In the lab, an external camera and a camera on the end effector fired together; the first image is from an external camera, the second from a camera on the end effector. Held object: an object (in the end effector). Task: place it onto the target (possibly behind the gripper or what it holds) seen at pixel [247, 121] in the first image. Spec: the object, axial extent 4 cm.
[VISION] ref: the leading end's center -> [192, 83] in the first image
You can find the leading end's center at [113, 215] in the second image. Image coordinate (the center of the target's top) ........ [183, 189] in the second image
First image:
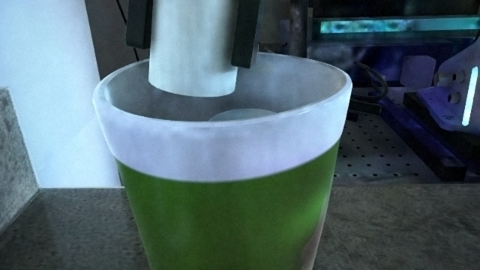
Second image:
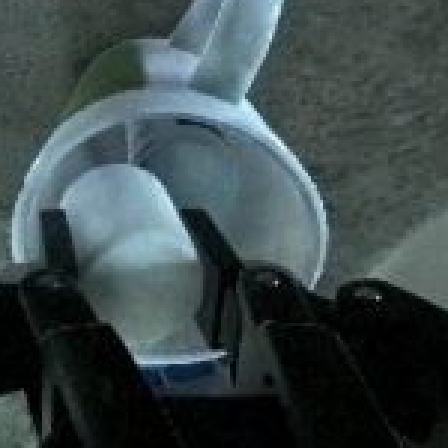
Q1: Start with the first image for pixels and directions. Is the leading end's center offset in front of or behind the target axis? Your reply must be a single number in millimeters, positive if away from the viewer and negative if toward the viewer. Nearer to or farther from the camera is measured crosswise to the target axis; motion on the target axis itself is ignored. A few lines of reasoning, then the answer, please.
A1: The first image: leading end at [192, 83], target at [247, 121]
The second image: leading end at [113, 215], target at [183, 189]
Let g be the gap along the axis, d the offset away from the first image's camera, and s the offset to the right in the first image
s ≈ -21.9 mm
In the first image it looks 15.9 mm out along the axis: 0.92 g + 0.39 d + 0.03 s = 15.9
In the second image it looks 4.3 mm out along the axis: 0.49 g - 0.87 d + 0.04 s = 4.3
Solving: g = 16.6 mm, d = 3.4 mm
So: 3.4
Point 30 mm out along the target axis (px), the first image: [246, 50]
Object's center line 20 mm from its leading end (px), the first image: [197, 33]
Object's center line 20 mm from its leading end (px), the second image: [124, 250]
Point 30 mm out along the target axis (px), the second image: [193, 241]
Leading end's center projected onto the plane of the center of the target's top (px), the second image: [114, 188]
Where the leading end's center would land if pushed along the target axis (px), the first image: [195, 121]
